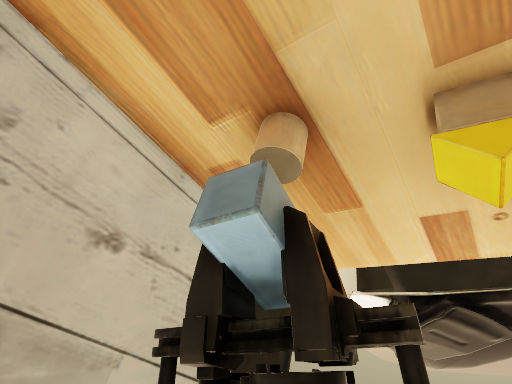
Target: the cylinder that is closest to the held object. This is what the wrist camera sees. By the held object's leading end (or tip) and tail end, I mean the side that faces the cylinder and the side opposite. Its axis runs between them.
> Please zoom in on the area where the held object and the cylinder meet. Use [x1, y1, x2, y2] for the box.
[140, 100, 370, 330]
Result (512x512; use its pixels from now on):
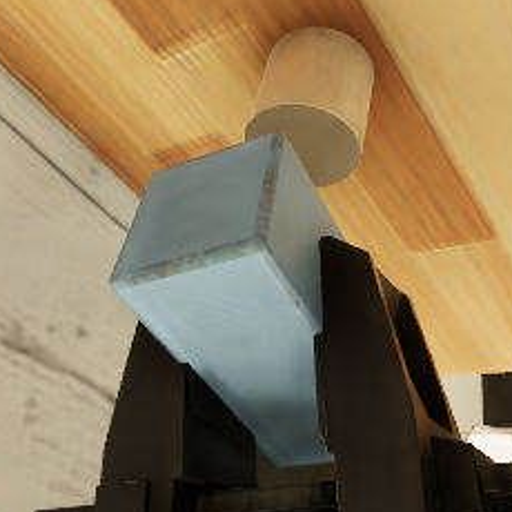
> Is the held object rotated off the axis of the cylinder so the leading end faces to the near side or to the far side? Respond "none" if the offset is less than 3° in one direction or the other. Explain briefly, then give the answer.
If it were straight, the held object would be seen about 56° from end-on
It's seen about 47° from end-on
Its tail end leans 56 - 47 = 9° to the near side, so its leading end points to the far side
Answer: far side
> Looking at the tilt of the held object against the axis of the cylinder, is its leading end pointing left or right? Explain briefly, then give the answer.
Leading end at (286, 259)
20 mm back along its center line: (274, 338)
If it were straight, that would be at (266, 346)
The difference has a component of 6.0 px right
At about 5.45 px/mm, that's 6.0 / 5.45 = 1.1 mm
Its tail end leans asin(1.1 / 20) = 3° that way, so its leading end points left
Answer: left
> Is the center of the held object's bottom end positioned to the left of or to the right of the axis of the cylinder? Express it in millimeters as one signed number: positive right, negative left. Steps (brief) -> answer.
Leading end at (286, 259), cylinder at (301, 149)
Gap along the axis ≈ 33.3 mm
Pushed straight on, it lands at (312, 144)
Its miss has a component of 10.1 px right
Scale that way ≈ 4.23 px/mm
Offset = 10.1 / 4.23 = 2.4 mm
Answer: 2.4
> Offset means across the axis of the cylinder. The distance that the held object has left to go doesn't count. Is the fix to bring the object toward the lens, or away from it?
Away from the lens, 2.5 mm.
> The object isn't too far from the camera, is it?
No, it isn't.
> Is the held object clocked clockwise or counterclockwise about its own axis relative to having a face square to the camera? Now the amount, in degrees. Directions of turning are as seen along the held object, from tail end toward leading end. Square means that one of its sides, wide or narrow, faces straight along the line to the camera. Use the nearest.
counterclockwise, 32°
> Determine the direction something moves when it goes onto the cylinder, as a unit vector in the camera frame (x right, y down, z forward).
[0.21, -0.76, 0.61]
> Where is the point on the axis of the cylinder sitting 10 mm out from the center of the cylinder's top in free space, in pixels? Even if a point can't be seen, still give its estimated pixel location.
(293, 180)
